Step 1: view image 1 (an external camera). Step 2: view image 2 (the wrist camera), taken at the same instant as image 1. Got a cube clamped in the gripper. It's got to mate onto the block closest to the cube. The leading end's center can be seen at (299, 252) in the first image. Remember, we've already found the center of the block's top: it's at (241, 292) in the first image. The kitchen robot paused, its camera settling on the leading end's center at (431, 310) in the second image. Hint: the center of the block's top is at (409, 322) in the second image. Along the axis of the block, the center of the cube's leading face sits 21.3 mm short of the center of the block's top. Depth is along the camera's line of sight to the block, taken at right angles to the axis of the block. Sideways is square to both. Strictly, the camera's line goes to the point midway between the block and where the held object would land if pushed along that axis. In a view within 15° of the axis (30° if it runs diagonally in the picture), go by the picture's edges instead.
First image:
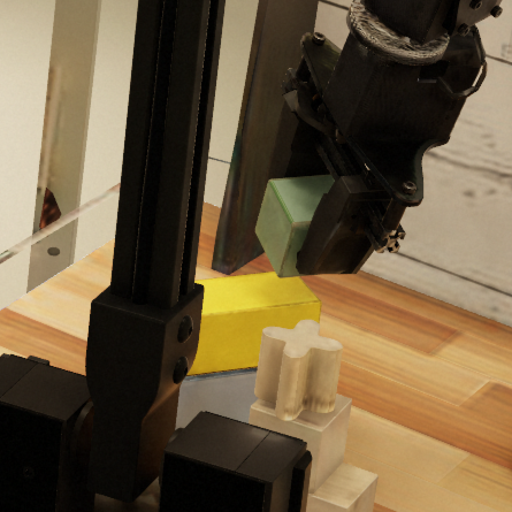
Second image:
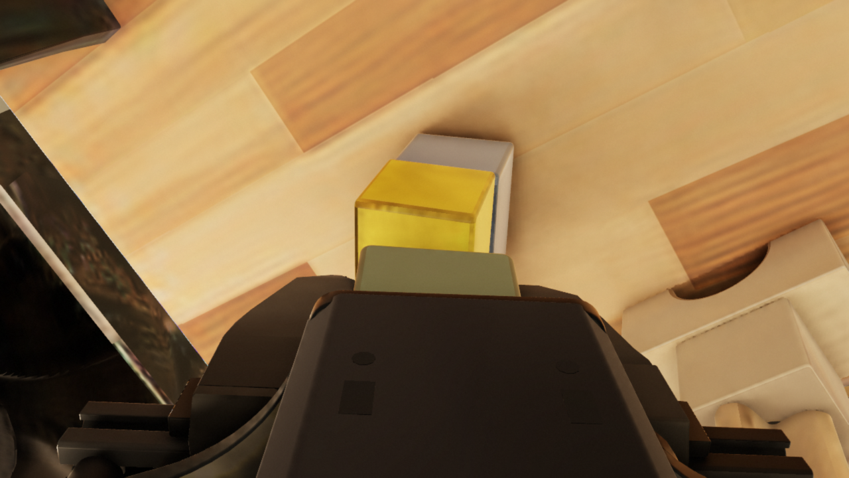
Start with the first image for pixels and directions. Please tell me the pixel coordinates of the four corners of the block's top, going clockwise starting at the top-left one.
(159, 283), (293, 267), (323, 300), (187, 317)

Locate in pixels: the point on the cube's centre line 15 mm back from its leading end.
(307, 225)

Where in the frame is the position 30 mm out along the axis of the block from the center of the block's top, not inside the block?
(249, 226)

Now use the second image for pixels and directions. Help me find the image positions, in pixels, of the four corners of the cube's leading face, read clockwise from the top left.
(362, 242), (512, 252), (495, 372), (357, 364)

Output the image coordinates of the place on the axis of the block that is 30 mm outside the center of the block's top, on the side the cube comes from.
(370, 399)

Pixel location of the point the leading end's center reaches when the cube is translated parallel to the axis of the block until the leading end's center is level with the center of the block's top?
(454, 262)

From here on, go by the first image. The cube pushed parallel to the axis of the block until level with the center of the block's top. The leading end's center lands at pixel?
(292, 299)

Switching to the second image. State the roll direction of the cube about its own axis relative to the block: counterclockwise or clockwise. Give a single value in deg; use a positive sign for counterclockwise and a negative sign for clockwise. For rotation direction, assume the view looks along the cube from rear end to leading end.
-2

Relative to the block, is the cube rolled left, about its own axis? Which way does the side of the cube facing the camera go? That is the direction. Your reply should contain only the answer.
no

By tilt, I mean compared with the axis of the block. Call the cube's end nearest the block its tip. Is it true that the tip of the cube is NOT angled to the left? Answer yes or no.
no

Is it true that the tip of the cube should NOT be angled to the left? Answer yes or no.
yes

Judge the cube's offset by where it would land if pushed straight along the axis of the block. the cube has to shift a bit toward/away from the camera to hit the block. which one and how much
away, 20.6 mm

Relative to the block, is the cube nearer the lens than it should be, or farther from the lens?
Nearer

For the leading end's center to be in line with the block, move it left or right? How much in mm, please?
3.2 mm left

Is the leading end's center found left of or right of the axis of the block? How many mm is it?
3.2 mm right

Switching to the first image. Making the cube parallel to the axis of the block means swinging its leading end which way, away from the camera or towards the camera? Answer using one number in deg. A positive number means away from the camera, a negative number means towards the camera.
-13

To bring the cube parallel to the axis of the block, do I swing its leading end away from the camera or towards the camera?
towards

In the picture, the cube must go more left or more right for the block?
More left

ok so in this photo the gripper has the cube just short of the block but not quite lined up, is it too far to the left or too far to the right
too far to the right
